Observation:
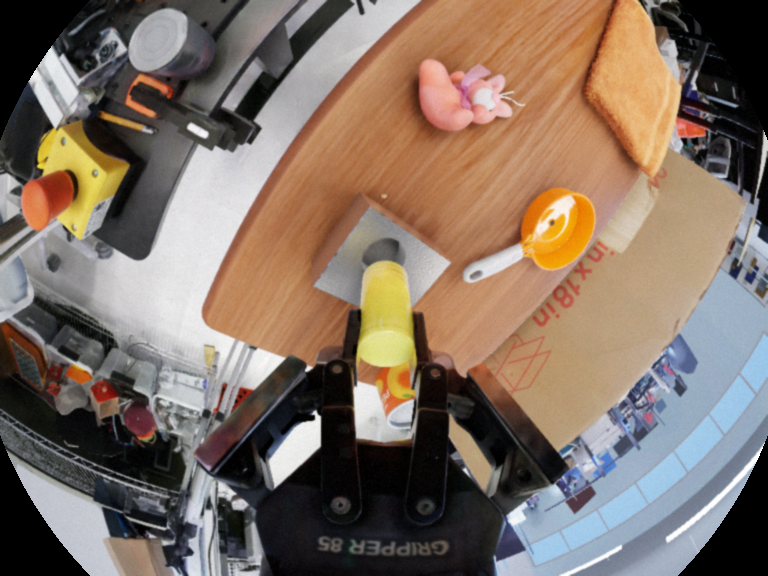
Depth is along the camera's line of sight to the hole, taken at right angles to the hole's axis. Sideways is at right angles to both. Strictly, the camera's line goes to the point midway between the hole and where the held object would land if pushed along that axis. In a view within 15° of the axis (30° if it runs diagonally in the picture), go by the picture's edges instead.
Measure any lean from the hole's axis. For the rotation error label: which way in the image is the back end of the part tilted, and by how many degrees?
Left, 15°

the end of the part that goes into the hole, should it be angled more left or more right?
left

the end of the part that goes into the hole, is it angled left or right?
right

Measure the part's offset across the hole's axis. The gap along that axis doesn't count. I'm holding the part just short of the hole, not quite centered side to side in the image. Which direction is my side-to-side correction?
Rightward.

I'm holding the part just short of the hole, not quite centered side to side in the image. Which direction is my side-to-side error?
Leftward.

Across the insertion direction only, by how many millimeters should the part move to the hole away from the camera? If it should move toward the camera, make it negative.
-3.5 mm
